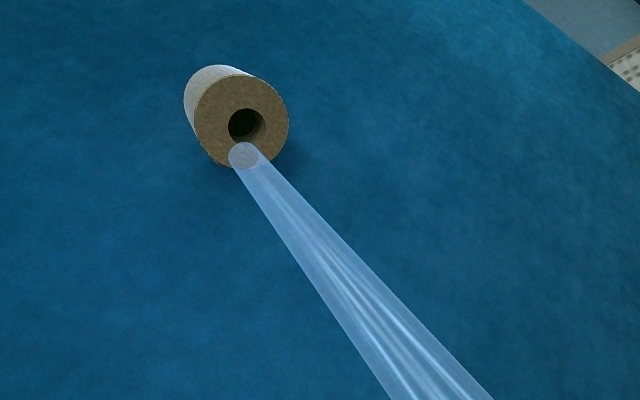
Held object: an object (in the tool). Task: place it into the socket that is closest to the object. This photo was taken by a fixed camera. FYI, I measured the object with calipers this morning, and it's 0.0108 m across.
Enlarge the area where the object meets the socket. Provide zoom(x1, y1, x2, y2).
zoom(180, 70, 320, 210)
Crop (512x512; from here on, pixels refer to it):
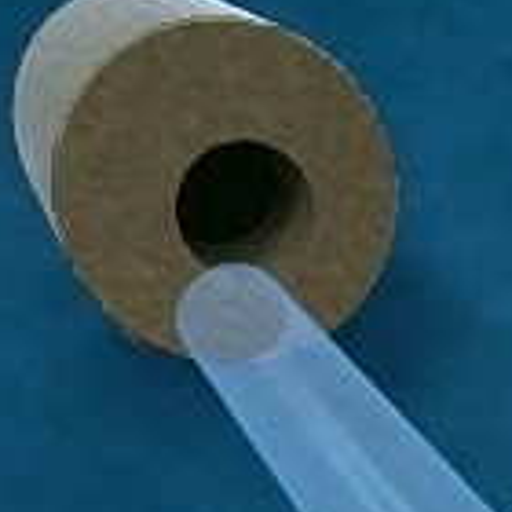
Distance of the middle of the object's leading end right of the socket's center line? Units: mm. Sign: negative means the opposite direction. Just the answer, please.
-6.1
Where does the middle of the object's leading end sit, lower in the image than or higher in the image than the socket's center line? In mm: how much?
6.1 mm lower
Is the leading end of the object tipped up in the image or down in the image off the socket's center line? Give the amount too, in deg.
3° up
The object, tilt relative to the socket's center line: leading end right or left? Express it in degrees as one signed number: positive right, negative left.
-2
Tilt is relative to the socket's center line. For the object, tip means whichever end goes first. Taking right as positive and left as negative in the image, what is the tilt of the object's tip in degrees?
-2°
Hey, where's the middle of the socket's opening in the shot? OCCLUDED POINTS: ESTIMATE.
x=249, y=213
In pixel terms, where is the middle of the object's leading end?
x=234, y=316
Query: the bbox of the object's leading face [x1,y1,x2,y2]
[176, 264, 286, 365]
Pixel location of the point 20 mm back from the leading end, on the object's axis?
x=320, y=423
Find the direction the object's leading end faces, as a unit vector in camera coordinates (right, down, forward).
[-0.58, -0.57, 0.58]
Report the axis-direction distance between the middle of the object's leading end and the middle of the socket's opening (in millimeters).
9.0
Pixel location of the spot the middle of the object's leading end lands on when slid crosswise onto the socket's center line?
x=279, y=243
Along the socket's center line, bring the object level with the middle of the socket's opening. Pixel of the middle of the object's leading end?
x=207, y=282
